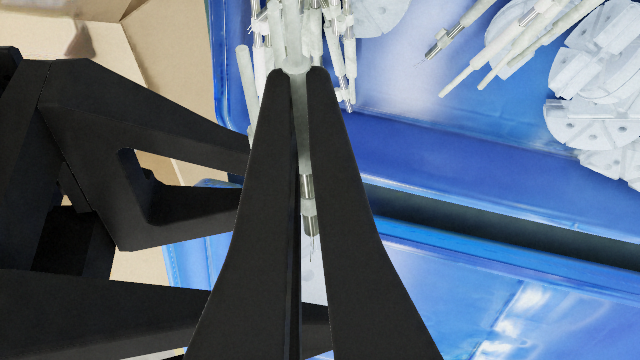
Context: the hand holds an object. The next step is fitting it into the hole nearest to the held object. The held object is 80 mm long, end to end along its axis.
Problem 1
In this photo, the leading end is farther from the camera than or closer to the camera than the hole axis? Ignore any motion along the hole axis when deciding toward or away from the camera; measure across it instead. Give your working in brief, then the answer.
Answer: Leading end at x=311, y=257, hole at x=307, y=275
Gap along the axis ≈ 12.4 mm
Pushed straight in, it lands at x=315, y=285
Its miss has a component of 10.4 px closer to the camera
Scale that way ≈ 3.65 px/mm
Offset = 10.4 / 3.65 = 2.8 mm
So: Closer
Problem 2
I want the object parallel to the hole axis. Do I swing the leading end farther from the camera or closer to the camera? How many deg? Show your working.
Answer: Leading end at x=311, y=257
50 mm back along its center line: x=296, y=104
If it were straight, that would be at x=289, y=101
The difference has a component of 4.0 px closer to the camera
At about 4.3 px/mm, that's 4.0 / 4.3 = 0.9 mm
Its rear end leans asin(0.9 / 50) = 1° that way, so its leading end points farther from the camera
So: 1° closer
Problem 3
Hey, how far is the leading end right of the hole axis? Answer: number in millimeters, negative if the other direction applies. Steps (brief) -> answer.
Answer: Leading end at x=311, y=257, hole at x=307, y=275
Gap along the axis ≈ 12.4 mm
Pushed straight in, it lands at x=315, y=285
Its miss has a component of 7.2 px right
Scale that way ≈ 4.17 px/mm
Offset = 7.2 / 4.17 = 1.7 mm
So: 1.7
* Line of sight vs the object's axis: 31°
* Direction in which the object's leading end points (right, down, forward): [0.04, 0.60, 0.80]
